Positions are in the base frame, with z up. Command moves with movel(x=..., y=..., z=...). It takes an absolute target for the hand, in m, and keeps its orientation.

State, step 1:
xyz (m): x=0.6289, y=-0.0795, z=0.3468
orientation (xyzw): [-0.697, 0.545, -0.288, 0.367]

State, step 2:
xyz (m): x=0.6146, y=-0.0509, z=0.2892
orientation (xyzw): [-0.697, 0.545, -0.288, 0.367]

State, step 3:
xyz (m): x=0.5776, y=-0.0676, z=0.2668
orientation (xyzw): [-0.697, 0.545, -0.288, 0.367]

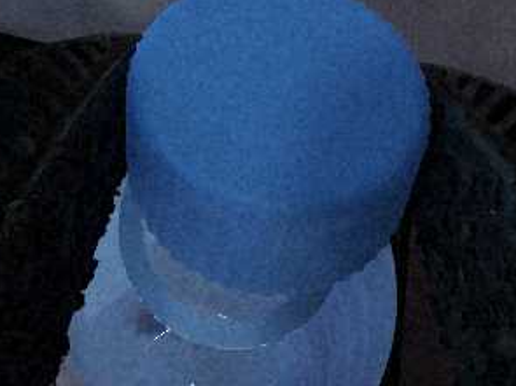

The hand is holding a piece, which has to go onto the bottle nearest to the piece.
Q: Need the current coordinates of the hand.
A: x=0.5776, y=-0.0676, z=0.2668
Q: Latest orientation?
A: [-0.697, 0.545, -0.288, 0.367]
